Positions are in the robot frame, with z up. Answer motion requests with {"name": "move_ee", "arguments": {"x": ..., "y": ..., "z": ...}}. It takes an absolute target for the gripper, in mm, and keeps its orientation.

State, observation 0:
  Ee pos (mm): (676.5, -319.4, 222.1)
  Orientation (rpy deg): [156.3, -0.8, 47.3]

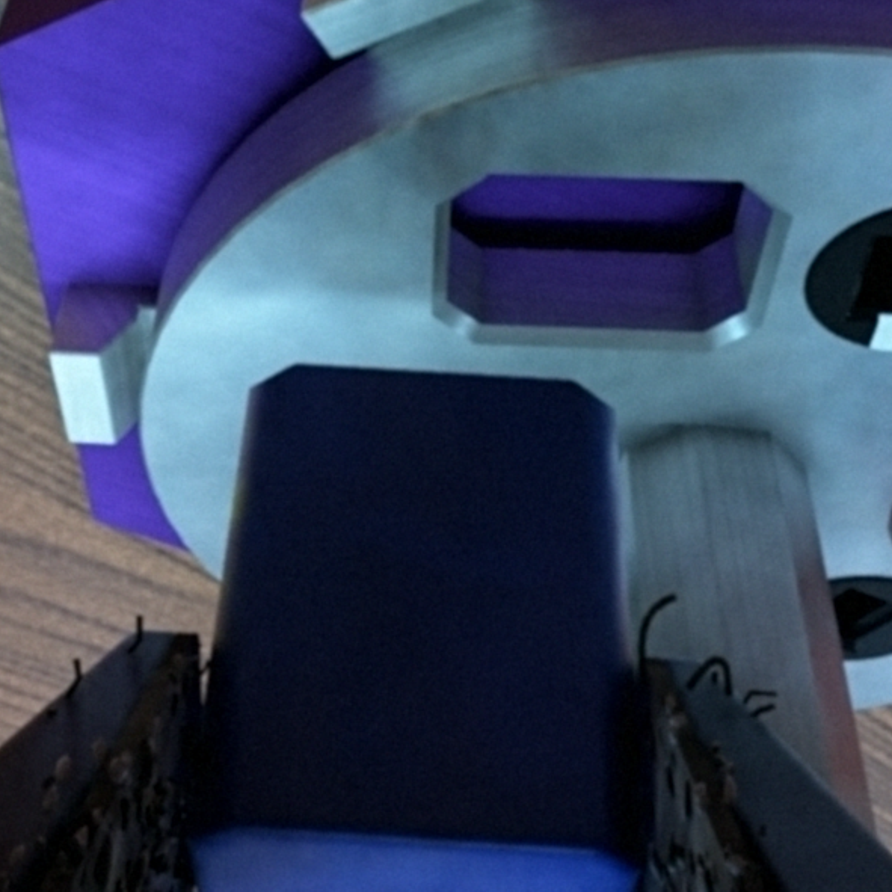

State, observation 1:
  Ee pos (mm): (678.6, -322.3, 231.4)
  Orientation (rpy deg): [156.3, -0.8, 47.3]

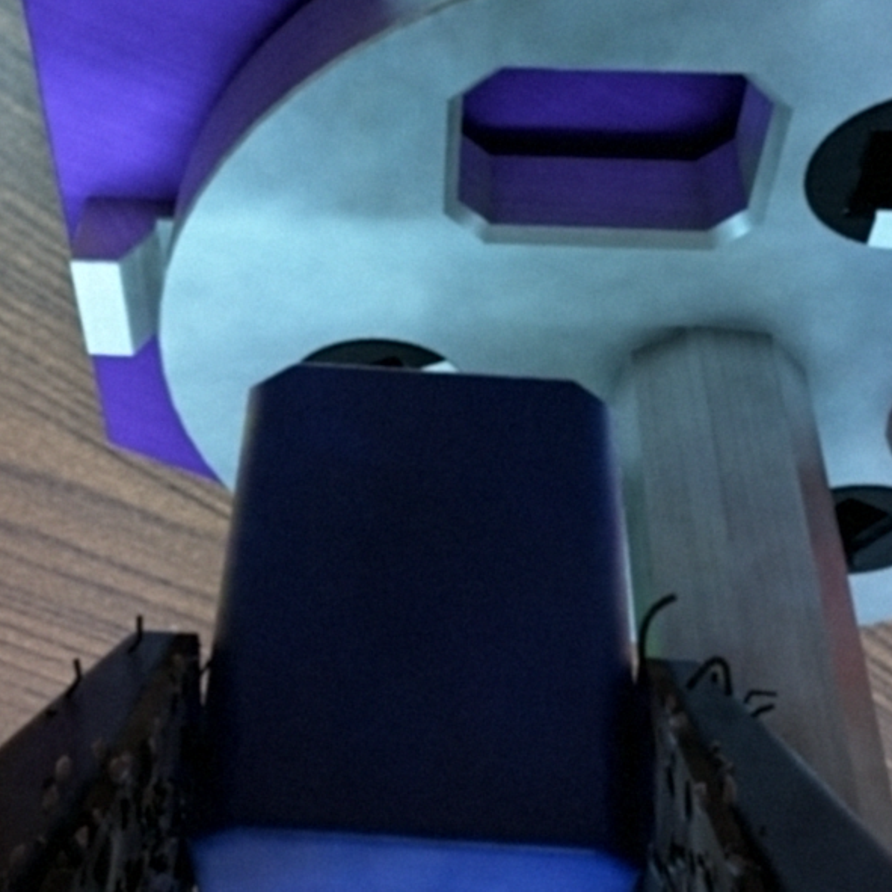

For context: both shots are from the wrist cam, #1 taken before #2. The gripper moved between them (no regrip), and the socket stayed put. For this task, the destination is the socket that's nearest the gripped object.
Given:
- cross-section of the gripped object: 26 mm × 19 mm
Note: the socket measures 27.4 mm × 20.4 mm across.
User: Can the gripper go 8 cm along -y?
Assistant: {"name": "move_ee", "arguments": {"x": 678.6, "y": -402.3, "z": 231.4}}
